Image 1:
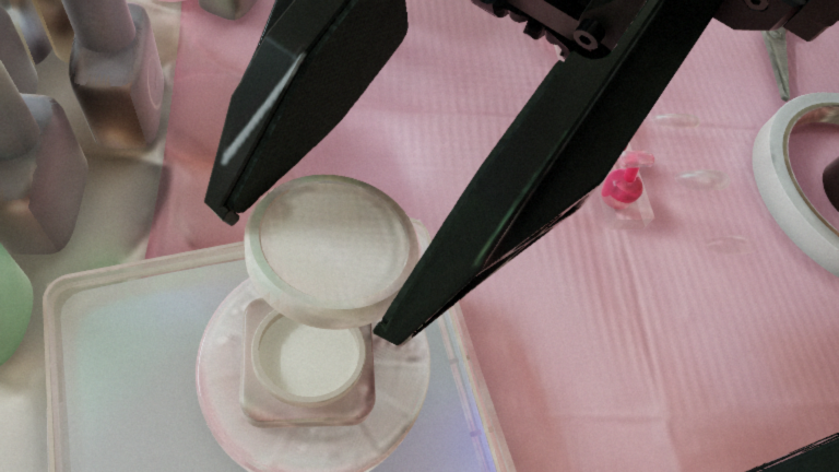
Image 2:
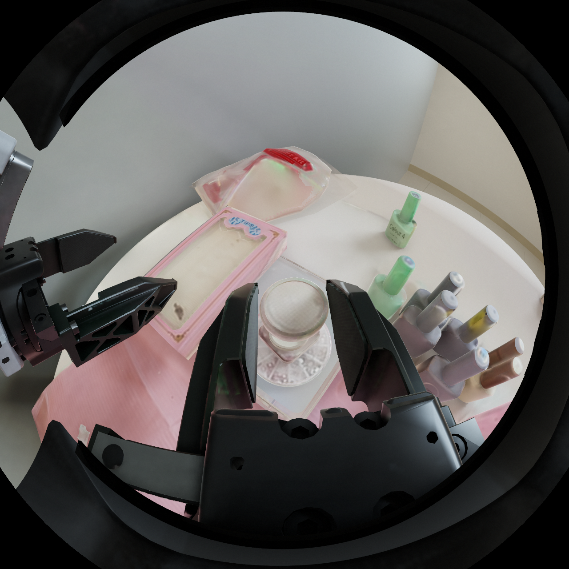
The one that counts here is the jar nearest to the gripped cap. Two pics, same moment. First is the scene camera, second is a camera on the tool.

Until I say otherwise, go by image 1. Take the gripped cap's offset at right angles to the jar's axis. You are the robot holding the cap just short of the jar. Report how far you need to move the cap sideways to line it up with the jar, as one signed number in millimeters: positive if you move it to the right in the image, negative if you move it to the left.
-2.9 mm

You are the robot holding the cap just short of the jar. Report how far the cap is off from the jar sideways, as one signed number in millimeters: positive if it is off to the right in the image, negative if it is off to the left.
+2.9 mm

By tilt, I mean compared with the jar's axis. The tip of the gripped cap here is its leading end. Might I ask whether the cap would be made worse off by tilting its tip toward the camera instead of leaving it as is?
Yes

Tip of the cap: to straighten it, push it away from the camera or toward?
Away

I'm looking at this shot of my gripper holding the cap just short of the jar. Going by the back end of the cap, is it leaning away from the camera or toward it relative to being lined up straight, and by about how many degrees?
Away from the camera, 4°

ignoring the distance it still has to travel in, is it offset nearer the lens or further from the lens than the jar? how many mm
further from the lens, 5.4 mm

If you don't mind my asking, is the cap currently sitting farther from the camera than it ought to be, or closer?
farther

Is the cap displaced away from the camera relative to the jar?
Yes

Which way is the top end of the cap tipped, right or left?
It's tipped right.

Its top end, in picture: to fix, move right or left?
left

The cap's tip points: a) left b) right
a
